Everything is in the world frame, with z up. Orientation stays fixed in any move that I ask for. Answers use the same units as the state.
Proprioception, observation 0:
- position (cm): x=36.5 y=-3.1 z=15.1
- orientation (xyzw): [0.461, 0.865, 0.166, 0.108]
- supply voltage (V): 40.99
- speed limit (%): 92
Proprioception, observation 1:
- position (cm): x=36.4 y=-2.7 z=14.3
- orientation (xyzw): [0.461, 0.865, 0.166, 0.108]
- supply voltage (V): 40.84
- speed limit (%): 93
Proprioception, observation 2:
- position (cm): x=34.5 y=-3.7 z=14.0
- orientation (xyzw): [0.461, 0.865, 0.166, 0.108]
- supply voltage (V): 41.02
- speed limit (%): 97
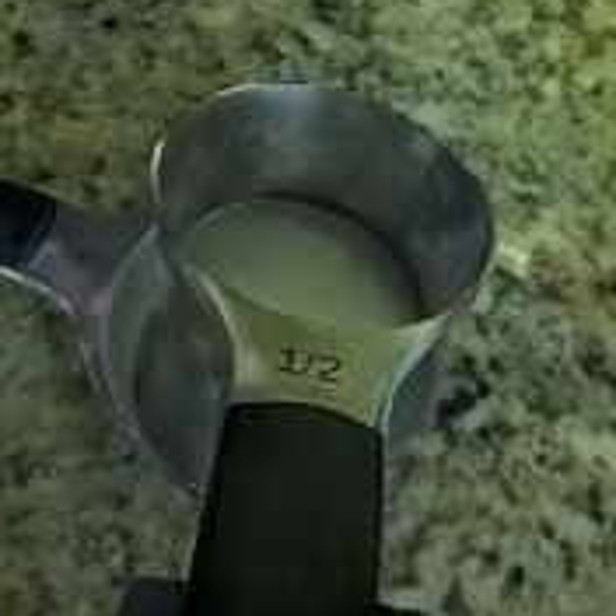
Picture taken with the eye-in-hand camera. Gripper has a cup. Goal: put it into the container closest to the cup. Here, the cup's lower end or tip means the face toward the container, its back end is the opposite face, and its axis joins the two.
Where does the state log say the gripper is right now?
x=34.5 y=-3.7 z=14.0
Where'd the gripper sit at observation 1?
x=36.4 y=-2.7 z=14.3
